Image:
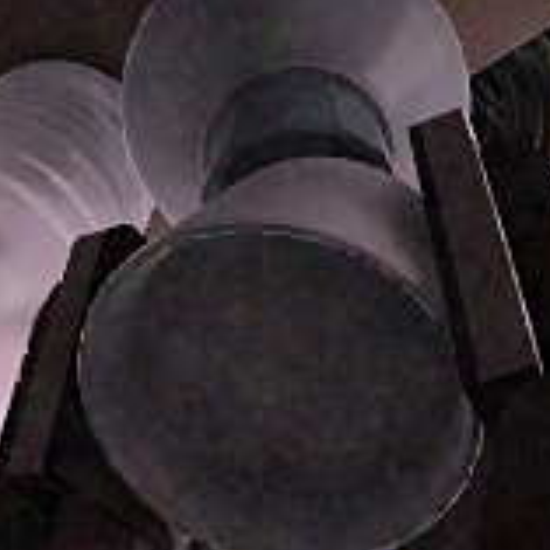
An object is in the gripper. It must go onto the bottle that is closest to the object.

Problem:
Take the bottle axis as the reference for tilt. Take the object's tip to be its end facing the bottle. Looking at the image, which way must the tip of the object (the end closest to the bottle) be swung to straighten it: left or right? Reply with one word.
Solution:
left
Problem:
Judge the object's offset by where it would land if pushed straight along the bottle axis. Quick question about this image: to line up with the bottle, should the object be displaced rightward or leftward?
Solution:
It should be displaced leftward.
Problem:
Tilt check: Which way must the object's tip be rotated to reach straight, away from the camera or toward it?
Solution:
The tip must be rotated 5.5° toward the camera.
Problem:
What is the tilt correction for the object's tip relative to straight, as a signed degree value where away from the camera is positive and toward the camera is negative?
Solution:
-5.5°
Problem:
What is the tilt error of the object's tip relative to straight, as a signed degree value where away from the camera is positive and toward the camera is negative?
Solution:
+5.5°
